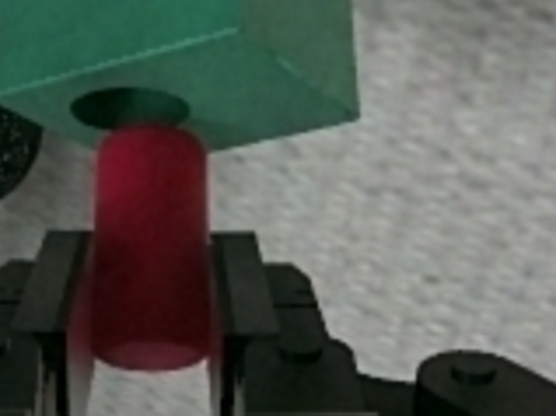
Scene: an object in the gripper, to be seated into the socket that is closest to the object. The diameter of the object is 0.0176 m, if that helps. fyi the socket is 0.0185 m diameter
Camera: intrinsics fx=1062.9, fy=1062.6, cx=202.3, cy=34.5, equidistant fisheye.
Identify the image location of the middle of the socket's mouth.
[130, 111]
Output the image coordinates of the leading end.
[151, 147]
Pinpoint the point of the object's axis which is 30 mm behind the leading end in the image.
[151, 326]
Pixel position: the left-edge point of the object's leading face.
[96, 146]
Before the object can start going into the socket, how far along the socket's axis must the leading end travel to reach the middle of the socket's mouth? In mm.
3 mm
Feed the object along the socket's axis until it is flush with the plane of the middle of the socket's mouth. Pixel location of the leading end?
[151, 130]
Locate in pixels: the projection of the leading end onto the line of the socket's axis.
[129, 129]
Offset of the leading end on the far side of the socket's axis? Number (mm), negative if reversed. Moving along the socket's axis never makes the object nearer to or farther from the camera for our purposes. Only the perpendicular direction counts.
8
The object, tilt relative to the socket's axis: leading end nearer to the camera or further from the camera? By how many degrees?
Further, 10°
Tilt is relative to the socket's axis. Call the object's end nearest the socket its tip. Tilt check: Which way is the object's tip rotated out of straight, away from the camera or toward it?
The tip is rotated 10° away from the camera.
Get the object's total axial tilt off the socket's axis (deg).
10°
